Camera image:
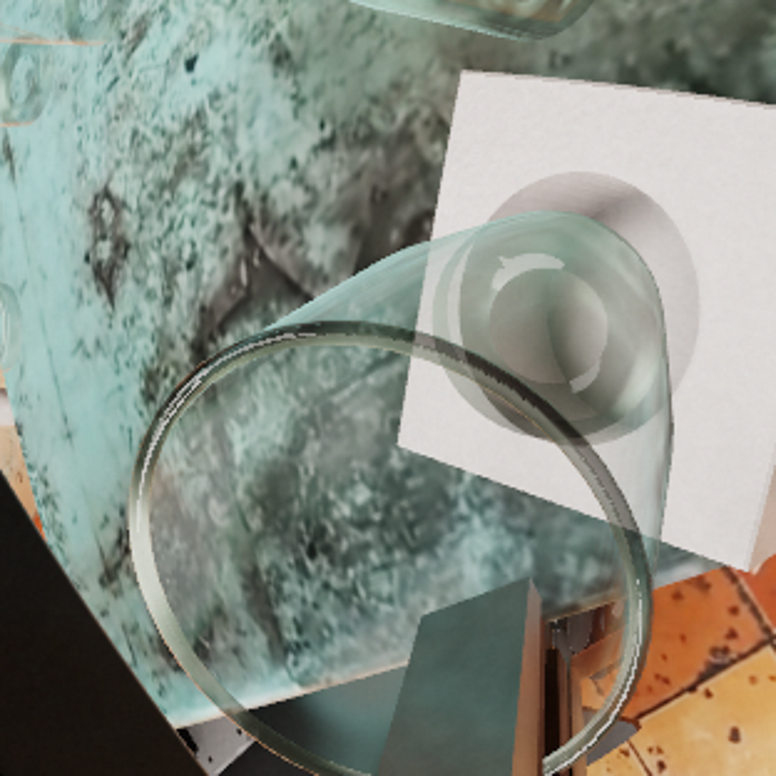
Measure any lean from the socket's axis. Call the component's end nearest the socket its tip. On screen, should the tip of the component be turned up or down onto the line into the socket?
down
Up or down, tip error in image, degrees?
Up 16°
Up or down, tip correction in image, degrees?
Down 16°
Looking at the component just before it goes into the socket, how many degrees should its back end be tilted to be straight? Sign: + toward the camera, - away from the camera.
-20°
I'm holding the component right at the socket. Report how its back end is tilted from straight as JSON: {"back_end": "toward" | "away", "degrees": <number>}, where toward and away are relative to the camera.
{"back_end": "toward", "degrees": 20}
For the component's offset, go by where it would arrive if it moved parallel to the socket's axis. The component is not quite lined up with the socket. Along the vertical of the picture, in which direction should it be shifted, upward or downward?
Upward
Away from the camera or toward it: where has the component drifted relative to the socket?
Toward it
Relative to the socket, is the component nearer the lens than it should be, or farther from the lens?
Nearer
